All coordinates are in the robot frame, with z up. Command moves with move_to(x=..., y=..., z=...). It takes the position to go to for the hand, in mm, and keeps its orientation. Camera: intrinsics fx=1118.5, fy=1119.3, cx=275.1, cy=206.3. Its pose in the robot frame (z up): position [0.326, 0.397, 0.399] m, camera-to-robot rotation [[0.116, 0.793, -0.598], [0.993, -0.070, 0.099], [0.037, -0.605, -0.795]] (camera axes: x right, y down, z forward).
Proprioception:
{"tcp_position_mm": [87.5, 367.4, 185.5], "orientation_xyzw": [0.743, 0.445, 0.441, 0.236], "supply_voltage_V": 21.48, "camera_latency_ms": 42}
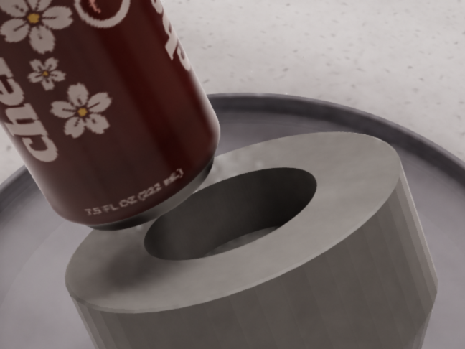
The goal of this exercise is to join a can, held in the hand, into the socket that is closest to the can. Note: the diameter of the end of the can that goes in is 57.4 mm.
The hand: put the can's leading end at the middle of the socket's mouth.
move_to(x=88.8, y=393.2, z=169.6)
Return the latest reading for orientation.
[0.743, 0.445, 0.441, 0.236]
